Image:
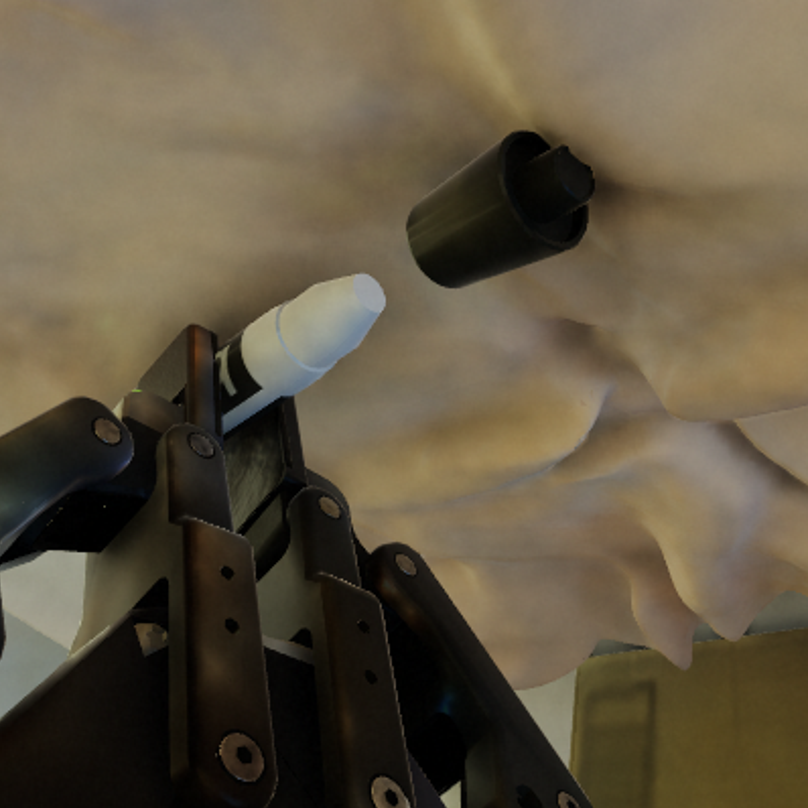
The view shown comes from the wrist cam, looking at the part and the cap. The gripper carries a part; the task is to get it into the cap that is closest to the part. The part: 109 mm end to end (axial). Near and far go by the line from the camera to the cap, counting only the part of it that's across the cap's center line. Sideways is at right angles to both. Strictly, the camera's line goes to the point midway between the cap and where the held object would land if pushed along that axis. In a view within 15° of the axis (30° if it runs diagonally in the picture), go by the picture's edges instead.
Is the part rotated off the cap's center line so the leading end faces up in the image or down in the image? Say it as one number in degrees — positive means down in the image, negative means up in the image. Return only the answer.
-6
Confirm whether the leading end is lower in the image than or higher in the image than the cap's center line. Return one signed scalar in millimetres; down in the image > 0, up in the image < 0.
+1.6
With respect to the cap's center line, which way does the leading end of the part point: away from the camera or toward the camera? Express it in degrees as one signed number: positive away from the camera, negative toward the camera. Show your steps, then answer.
Leading end at [369, 292]
30 mm back along its center line: [270, 361]
If it were straight, that would be at [280, 338]
The difference has a component of 20.5 px toward the camera
At about 3.94 px/mm, that's 20.5 / 3.94 = 5.2 mm
Its back end leans asin(5.2 / 30) = 10° that way, so its leading end points away from the camera
Answer: +10
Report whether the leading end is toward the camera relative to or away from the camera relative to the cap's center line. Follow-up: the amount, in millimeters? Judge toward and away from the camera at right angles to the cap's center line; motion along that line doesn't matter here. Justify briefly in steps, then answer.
Leading end at [369, 292], cap at [441, 244]
Gap along the axis ≈ 23.2 mm
Pushed straight in, it lands at [455, 247]
Its miss has a component of 10.2 px away from the camera
Scale that way ≈ 3.96 px/mm
Offset = 10.2 / 3.96 = 2.6 mm
Answer: away, 2.6 mm
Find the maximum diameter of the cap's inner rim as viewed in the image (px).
89 px
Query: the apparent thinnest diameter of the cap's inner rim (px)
58 px
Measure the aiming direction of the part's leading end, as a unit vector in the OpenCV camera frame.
[0.67, -0.47, -0.57]
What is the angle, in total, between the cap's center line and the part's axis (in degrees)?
12°
